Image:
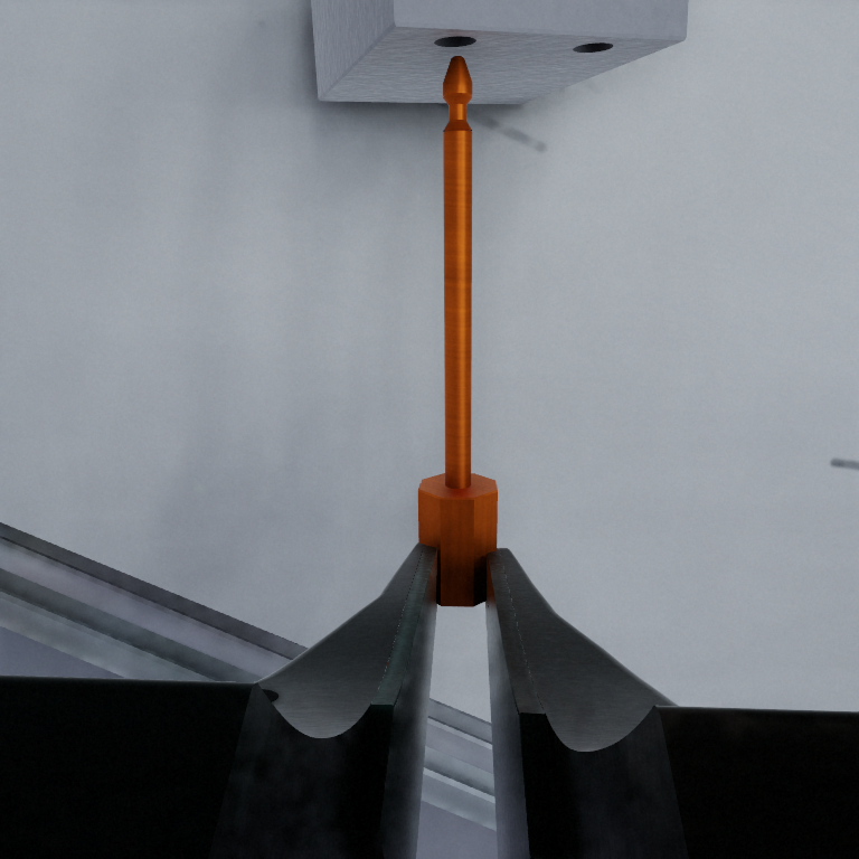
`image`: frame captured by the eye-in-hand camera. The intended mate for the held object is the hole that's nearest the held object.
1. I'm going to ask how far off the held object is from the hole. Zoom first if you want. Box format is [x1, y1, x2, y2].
[300, 0, 600, 300]
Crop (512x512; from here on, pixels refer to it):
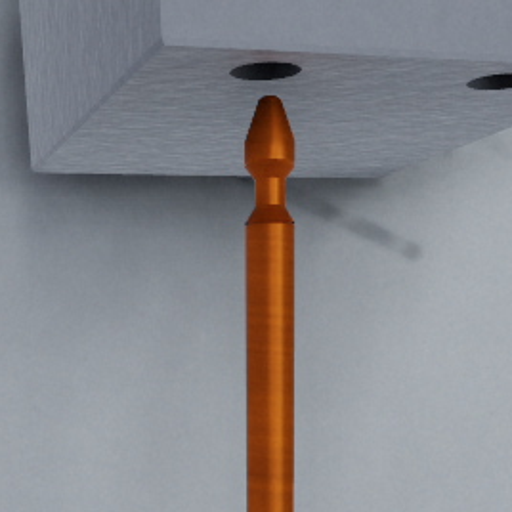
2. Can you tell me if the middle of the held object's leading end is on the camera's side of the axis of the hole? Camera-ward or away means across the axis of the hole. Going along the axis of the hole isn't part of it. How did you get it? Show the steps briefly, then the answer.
Leading end at (269, 97), hole at (265, 71)
Gap along the axis ≈ 1.6 mm
Pushed straight in, it lands at (269, 79)
Its miss has a component of 8.1 px away from the camera
Scale that way ≈ 2.58 px/mm
Offset = 8.1 / 2.58 = 3.1 mm
Answer: No
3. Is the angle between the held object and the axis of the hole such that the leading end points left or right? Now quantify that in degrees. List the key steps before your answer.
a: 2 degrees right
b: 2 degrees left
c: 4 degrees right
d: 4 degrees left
Leading end at (269, 97)
30 mm back along its center line: (270, 415)
If it were straight, that would be at (277, 414)
The difference has a component of 7.7 px left
At about 9.65 px/mm, that's 7.7 / 9.65 = 0.8 mm
Its back end leans asin(0.8 / 30) = 2° that way, so its leading end points right
Answer: a
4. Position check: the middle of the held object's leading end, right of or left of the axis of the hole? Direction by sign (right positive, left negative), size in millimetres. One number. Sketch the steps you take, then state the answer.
Leading end at (269, 97), hole at (265, 71)
Gap along the axis ≈ 1.6 mm
Pushed straight in, it lands at (269, 79)
Its miss has a component of 3.5 px right
Scale that way ≈ 10.44 px/mm
Offset = 3.5 / 10.44 = 0.3 mm
Answer: 0.3
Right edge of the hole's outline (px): (301, 69)
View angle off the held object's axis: 77 degrees
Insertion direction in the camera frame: [-0.04, -0.96, -0.27]
